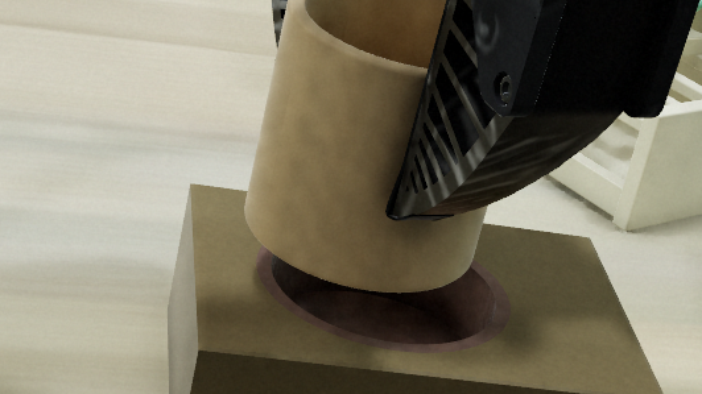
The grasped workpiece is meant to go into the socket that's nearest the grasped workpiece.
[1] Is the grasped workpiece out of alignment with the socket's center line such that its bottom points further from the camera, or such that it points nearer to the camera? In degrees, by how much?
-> Further, 1°
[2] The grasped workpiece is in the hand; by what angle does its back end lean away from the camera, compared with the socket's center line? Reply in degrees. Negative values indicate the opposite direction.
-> -1
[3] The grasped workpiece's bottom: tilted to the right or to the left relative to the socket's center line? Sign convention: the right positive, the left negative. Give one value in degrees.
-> -1
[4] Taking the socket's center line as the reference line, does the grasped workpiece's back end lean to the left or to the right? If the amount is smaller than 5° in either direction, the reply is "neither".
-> neither
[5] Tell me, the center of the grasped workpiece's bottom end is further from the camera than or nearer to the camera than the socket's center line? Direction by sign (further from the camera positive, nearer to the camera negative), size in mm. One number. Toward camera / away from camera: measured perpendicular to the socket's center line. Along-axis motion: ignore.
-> -9.0
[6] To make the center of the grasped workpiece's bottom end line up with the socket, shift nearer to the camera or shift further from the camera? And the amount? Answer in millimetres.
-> Further, 9.0 mm
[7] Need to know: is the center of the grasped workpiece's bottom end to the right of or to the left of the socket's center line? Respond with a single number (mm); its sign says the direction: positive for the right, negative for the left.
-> -9.2
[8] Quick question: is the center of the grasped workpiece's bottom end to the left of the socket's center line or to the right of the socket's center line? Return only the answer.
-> Left
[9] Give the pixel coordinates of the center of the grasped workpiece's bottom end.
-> (359, 231)
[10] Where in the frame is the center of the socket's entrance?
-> (384, 282)
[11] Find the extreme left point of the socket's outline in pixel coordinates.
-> (272, 256)
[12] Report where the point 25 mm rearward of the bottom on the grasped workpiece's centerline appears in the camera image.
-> (381, 142)
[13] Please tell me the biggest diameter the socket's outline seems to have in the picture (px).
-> 229 px
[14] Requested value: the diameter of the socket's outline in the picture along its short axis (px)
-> 107 px
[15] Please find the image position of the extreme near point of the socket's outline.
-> (372, 338)
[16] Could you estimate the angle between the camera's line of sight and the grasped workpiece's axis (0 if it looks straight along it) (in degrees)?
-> 62°
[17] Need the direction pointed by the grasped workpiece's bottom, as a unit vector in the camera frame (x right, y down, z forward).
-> [-0.23, 0.86, 0.45]
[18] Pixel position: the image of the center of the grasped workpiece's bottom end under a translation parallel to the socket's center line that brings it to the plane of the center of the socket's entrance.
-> (345, 290)
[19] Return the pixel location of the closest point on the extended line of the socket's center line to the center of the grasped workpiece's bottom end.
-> (398, 224)
